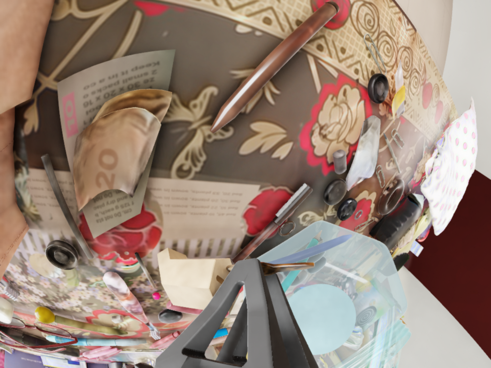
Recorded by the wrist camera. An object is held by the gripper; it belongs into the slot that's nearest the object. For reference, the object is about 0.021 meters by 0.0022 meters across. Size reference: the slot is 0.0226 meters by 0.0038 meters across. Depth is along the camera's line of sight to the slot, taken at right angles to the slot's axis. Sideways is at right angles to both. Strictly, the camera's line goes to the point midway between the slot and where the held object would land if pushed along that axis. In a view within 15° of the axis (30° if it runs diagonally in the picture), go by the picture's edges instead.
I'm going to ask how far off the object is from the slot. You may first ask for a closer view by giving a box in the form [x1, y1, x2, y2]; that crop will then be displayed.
[180, 200, 320, 340]
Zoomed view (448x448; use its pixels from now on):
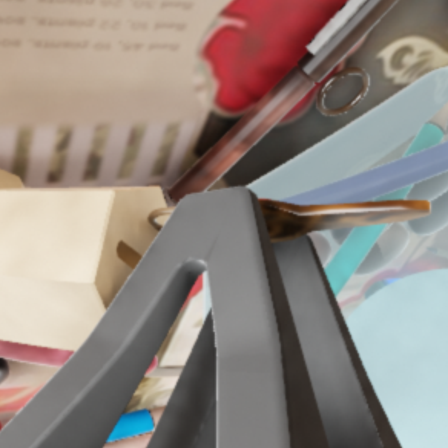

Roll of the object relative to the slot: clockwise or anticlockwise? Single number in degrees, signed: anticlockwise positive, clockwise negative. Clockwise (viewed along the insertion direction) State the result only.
2.0

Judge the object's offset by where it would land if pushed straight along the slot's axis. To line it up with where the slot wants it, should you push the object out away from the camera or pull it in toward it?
Pull in

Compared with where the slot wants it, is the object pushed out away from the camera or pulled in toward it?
Pushed out
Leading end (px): [151, 224]
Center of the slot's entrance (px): [144, 267]
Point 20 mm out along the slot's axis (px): [239, 268]
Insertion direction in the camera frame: [-0.92, 0.18, 0.35]
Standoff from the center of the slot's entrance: 0 mm
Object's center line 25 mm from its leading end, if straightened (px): [269, 221]
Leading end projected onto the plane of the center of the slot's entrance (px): [150, 224]
